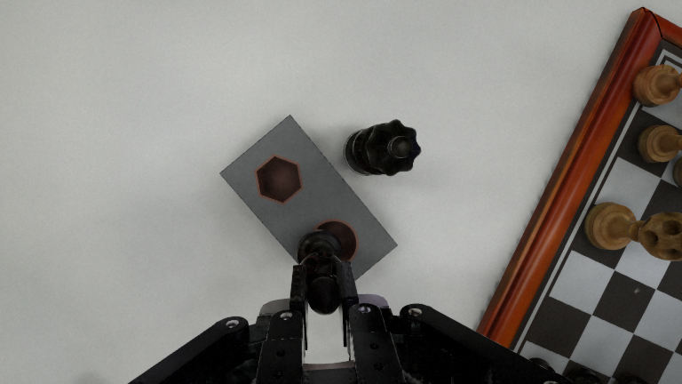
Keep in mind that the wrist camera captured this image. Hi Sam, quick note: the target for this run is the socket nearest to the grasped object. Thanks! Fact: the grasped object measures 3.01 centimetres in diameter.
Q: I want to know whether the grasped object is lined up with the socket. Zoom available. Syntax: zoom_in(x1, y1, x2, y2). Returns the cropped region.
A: zoom_in(270, 190, 400, 320)
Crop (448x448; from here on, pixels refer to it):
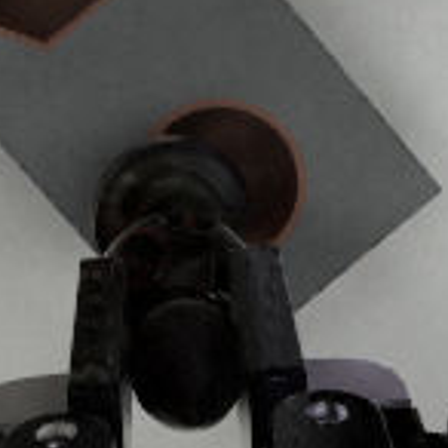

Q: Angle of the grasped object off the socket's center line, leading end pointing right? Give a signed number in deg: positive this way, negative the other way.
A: 0

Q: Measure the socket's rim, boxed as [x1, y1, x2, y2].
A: [139, 106, 298, 263]

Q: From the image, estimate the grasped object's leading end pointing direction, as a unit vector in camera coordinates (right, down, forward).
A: [-0.07, -0.14, 0.99]

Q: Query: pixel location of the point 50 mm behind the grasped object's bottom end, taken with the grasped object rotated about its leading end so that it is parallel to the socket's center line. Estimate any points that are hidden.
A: (173,292)

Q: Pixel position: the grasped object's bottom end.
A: (171,210)

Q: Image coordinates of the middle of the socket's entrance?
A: (219,185)

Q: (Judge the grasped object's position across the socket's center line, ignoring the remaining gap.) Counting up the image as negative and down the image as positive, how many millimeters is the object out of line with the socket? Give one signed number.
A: +3.8 mm

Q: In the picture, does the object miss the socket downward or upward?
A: It misses downward in the picture.

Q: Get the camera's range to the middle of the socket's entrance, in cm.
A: 24.8 cm

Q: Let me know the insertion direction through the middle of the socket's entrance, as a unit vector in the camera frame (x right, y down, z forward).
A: [-0.06, -0.08, 0.99]

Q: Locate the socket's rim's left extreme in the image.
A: (139,186)

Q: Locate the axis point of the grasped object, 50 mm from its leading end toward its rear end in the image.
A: (175,308)

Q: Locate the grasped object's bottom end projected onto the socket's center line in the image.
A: (220,190)

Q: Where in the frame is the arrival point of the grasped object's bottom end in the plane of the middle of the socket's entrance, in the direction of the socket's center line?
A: (171,205)

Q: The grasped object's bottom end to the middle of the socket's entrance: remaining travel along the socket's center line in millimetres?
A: Hard to tell from nearly end-on: roughly 0 to 15 mm. A side view would settle it.

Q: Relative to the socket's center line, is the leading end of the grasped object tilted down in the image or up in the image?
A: Up

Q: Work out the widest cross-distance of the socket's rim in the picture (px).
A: 159 px

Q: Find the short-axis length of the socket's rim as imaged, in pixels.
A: 155 px
